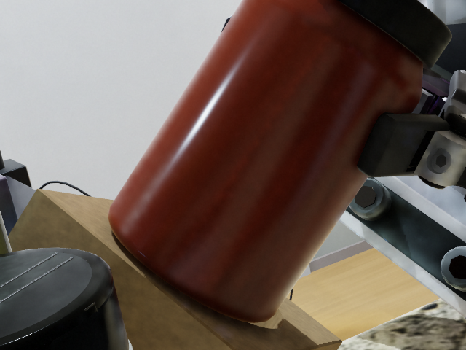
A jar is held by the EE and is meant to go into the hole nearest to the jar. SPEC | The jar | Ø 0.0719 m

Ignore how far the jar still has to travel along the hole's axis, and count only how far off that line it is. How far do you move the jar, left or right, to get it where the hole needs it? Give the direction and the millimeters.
5.9 mm right
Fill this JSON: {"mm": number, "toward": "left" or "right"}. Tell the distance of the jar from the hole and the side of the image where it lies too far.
{"mm": 5.9, "toward": "left"}
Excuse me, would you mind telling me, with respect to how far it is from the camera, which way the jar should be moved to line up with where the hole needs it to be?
Farther from the camera
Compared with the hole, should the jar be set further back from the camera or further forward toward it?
Further back
